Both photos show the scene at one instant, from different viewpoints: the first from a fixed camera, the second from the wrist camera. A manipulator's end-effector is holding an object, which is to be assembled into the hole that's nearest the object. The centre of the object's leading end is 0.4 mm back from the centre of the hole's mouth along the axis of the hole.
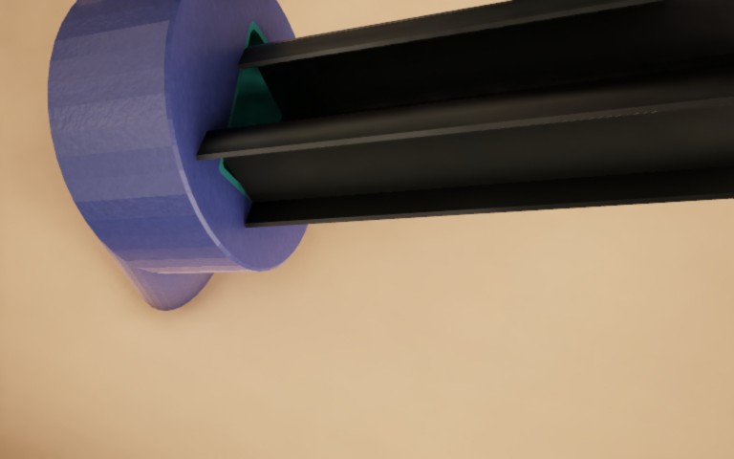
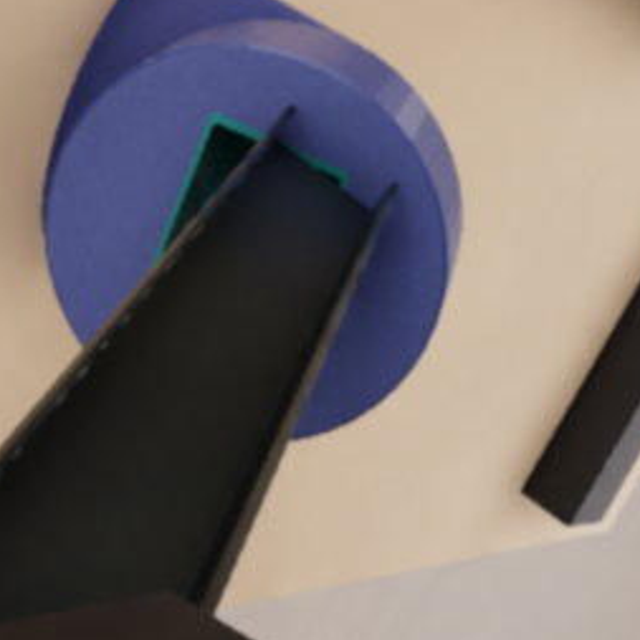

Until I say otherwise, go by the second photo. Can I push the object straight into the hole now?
No. Roll the object 13.5° counterclockwise, as seen from its back end. Shift the object 8.3 mm left and 5.0 mm down in the image. Then slide it straight in.
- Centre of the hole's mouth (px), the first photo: (262, 121)
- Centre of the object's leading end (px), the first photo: (247, 134)
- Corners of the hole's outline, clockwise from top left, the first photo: (252, 24), (293, 87), (272, 214), (222, 166)
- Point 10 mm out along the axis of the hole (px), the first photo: (299, 117)
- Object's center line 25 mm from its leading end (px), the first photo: (347, 121)
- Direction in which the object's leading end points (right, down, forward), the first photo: [-0.95, 0.05, 0.31]
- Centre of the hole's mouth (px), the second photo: (237, 247)
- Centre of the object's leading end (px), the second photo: (283, 225)
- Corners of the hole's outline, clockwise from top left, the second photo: (214, 121), (342, 179), (260, 372), (138, 312)
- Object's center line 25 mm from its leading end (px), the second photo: (254, 270)
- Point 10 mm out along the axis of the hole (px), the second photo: (224, 264)
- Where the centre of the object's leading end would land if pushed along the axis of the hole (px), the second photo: (283, 225)
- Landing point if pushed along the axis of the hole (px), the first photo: (245, 134)
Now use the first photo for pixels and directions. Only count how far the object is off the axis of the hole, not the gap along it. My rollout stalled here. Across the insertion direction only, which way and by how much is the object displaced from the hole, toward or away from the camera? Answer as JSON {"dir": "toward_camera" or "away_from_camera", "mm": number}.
{"dir": "toward_camera", "mm": 9.4}
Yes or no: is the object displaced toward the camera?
Yes
